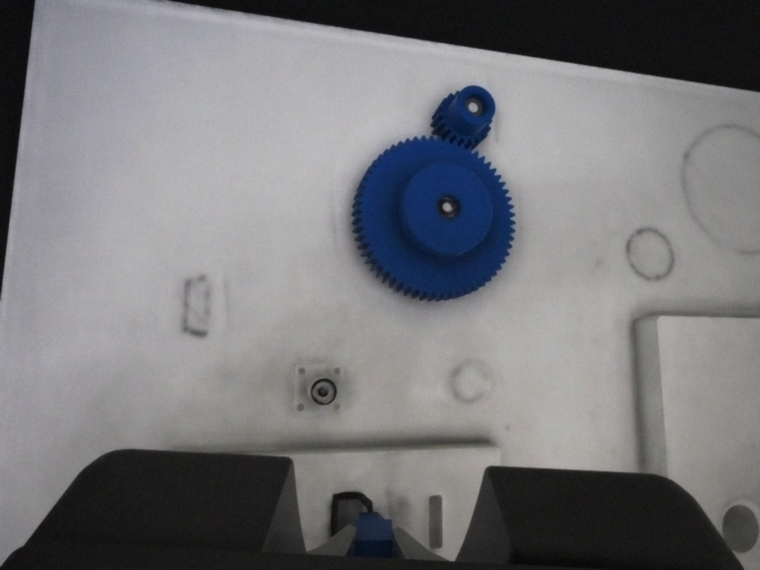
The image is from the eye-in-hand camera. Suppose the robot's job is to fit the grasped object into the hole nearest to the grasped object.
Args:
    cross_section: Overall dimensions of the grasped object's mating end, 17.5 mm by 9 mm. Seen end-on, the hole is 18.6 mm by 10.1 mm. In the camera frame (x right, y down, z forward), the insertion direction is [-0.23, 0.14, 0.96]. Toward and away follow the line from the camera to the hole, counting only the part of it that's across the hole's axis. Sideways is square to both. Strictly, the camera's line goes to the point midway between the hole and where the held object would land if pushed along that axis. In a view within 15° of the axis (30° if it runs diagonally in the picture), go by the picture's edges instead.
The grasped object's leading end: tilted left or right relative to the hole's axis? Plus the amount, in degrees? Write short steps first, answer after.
Leading end at (373, 539)
10 mm back along its center line: (373, 554)
If it were straight, that would be at (380, 551)
The difference has a component of 7.7 px left
At about 3.4 px/mm, that's 7.7 / 3.4 = 2.3 mm
Its tail end leans asin(2.3 / 10) = 13° that way, so its leading end points right
Answer: right, 13°
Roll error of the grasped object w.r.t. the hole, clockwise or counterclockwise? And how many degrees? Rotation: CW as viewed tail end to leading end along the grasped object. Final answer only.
counterclockwise, 1°
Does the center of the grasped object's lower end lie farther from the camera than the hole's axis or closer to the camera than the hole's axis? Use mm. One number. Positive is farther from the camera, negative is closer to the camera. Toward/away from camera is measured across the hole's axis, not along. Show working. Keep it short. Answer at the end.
Leading end at (373, 539), hole at (352, 528)
Gap along the axis ≈ 2.5 mm
Pushed straight in, it lands at (371, 537)
Its miss has a component of 18.1 px farther from the camera
Scale that way ≈ 3.04 px/mm
Offset = 18.1 / 3.04 = 6.0 mm
Answer: 6.0
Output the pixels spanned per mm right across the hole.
3.2
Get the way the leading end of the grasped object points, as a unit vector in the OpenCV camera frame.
[0.00, 0.07, 1.00]
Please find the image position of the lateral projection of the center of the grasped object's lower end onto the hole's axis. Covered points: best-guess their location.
(353, 531)
